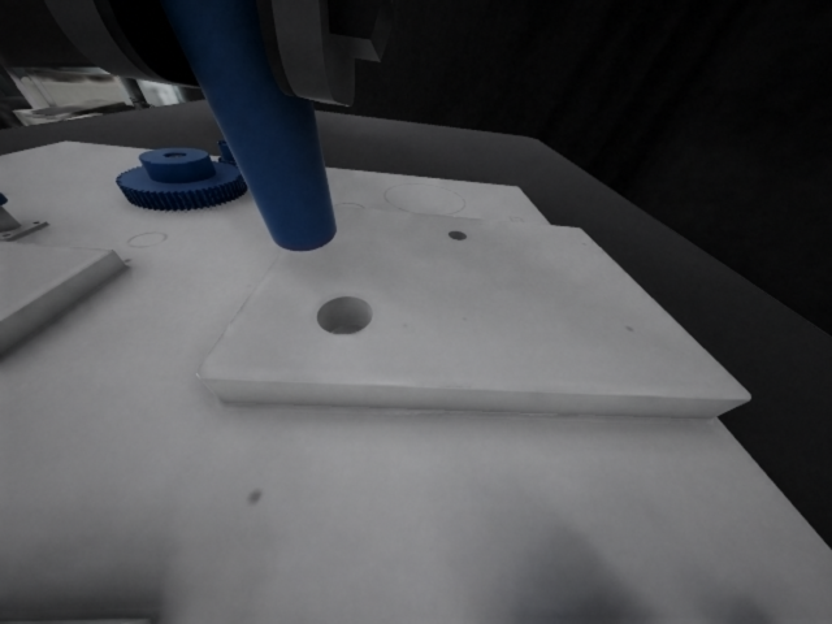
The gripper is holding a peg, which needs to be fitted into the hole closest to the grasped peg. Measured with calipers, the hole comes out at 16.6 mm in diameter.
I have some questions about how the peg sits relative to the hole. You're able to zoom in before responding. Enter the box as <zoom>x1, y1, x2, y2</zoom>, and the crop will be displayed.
<zoom>80, 10, 540, 470</zoom>
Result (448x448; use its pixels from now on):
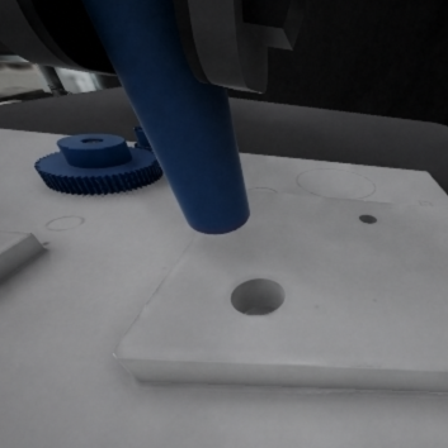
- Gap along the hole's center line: 2.48 cm
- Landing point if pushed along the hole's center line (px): [234, 283]
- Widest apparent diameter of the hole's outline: 54 px
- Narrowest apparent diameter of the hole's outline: 36 px
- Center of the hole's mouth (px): [258, 295]
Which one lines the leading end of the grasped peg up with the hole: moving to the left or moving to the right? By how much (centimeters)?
Right, 0.68 cm
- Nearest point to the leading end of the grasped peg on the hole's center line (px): [249, 226]
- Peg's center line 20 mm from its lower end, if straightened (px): [199, 125]
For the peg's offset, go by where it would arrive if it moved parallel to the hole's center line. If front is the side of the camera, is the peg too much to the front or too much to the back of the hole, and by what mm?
Too much to the back, 7.4 mm.
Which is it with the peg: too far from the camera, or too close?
Too far from the camera, 7.4 mm.
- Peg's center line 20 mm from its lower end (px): [192, 133]
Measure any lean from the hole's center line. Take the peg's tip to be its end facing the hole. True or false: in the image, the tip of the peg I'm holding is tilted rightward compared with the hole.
True
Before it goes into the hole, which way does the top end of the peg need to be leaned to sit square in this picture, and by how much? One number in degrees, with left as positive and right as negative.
-4°
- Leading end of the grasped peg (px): [219, 214]
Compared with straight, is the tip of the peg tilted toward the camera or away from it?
The tip is tilted 13° away from the camera.
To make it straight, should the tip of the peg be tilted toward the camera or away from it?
The tip should be tilted 13° toward the camera.
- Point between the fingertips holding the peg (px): [151, 8]
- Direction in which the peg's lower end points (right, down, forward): [-0.10, 0.54, 0.84]
